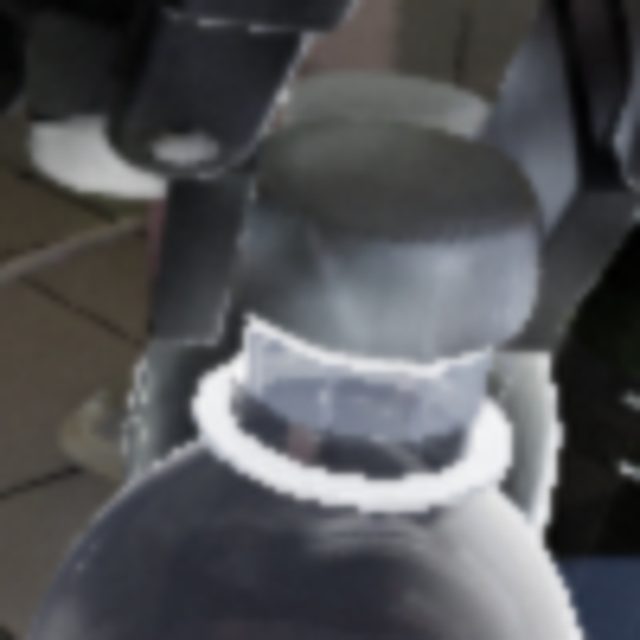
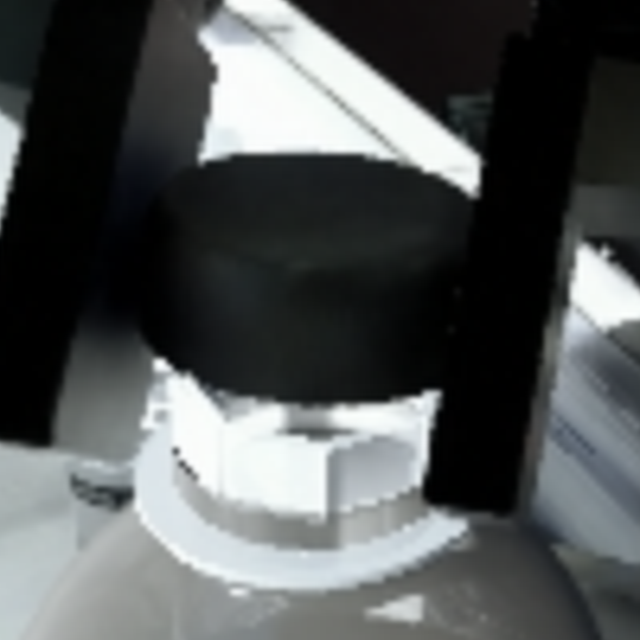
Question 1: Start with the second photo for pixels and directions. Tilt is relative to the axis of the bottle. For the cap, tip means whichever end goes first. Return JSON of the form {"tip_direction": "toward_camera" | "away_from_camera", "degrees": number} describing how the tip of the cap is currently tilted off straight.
{"tip_direction": "toward_camera", "degrees": 5}
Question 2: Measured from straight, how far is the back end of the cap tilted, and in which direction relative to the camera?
5°, away from the camera
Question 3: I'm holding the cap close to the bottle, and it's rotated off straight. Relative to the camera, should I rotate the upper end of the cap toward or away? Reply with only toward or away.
toward
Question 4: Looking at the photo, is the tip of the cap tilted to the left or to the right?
To the left.
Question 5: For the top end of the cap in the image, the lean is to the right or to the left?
right
